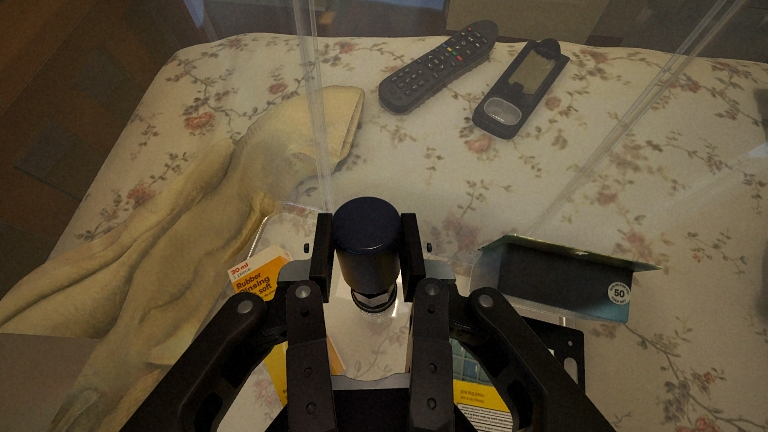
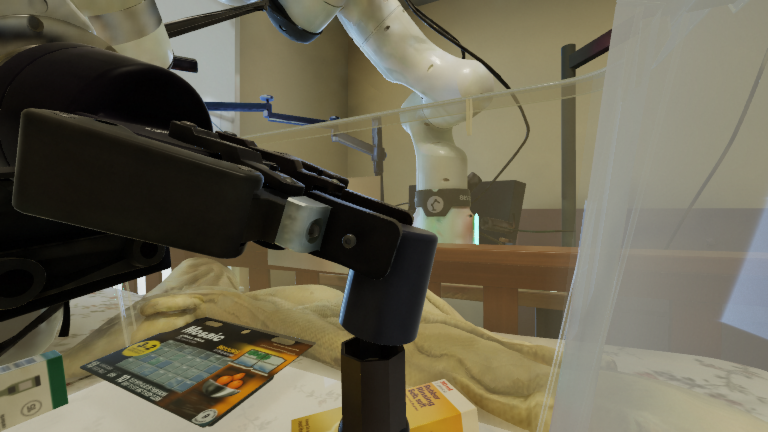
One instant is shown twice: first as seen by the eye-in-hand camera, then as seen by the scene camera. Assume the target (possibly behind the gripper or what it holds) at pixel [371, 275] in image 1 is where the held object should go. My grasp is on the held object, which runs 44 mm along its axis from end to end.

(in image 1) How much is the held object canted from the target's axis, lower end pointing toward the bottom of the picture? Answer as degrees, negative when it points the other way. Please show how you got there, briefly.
Lower end at [371, 266]
30 mm back along its center line: [367, 237]
If it were straight, that would be at [367, 250]
The difference has a component of 13.0 px toward the top of the picture
At about 1.89 px/mm, that's 13.0 / 1.89 = 6.9 mm
Its top leans asin(6.9 / 30) = 13° that way, so its lower end points toward the bottom of the picture
Final answer: +13

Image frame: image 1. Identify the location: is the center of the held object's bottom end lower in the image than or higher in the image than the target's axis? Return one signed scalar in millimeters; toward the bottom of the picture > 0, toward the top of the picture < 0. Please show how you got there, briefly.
Lower end at [371, 266], target at [371, 275]
Gap along the axis ≈ 9.6 mm
Pushed straight on, it lands at [371, 270]
Its miss has a component of 4.8 px toward the top of the picture
Scale that way ≈ 1.62 px/mm
Offset = 4.8 / 1.62 = 3.0 mm
Final answer: -3.0

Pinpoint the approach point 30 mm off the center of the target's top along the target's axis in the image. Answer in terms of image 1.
[368, 261]

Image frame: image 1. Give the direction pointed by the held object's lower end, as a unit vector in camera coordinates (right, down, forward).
[0.03, 0.61, 0.79]

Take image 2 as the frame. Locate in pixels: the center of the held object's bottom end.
[377, 324]

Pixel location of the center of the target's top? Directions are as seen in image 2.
[371, 345]

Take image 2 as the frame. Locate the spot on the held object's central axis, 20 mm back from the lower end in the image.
[387, 280]

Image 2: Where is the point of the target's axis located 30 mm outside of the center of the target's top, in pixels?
[370, 277]

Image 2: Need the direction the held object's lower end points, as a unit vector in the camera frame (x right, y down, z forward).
[-0.21, 0.98, 0.06]

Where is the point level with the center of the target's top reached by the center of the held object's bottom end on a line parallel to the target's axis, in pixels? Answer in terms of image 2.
[378, 346]

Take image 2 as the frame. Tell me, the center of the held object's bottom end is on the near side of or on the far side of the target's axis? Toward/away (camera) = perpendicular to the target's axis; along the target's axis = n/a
Near side

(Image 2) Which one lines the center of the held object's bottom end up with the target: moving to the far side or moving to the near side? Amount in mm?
Far side, 1.0 mm
